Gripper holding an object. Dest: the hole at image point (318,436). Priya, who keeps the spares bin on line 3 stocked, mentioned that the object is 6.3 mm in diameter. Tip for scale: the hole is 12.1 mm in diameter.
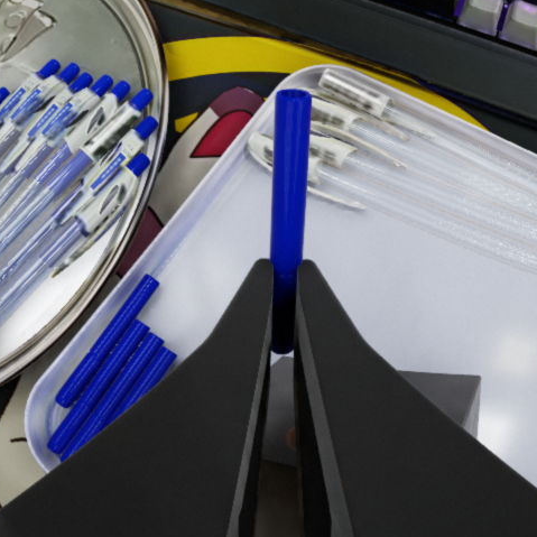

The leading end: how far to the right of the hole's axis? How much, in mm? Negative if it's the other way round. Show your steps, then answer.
Leading end at (281, 347), hole at (318, 436)
Gap along the axis ≈ 19.0 mm
Pushed straight in, it lands at (286, 421)
Its miss has a component of 31.1 px to the left
Scale that way ≈ 4.76 px/mm
Offset = 31.1 / 4.76 = 6.5 mm
=> -6.5
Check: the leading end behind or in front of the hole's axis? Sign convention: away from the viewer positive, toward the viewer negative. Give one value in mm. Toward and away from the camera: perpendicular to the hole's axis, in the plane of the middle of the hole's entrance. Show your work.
Leading end at (281, 347), hole at (318, 436)
Gap along the axis ≈ 19.0 mm
Pushed straight in, it lands at (286, 421)
Its miss has a component of 17.2 px away from the viewer
Scale that way ≈ 2.43 px/mm
Offset = 17.2 / 2.43 = 7.1 mm
=> 7.1
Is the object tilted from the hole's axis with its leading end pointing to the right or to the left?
left
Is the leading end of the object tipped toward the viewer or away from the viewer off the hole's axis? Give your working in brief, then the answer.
If it were straight, the object would be seen about 65° from end-on
It's seen about 47° from end-on
Its back end leans 65 - 47 = 18° toward the viewer, so its leading end points away from the viewer
=> away
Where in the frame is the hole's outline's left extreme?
(288, 438)
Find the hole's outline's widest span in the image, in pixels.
60 px
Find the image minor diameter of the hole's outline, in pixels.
31 px
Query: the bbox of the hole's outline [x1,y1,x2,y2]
[289, 421, 348, 452]
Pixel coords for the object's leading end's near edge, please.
(281, 357)
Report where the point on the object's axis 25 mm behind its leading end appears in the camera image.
(286, 251)
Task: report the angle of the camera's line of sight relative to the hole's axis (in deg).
55°
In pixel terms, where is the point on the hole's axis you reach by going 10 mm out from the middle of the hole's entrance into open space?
(316, 398)
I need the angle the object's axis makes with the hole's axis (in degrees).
19°
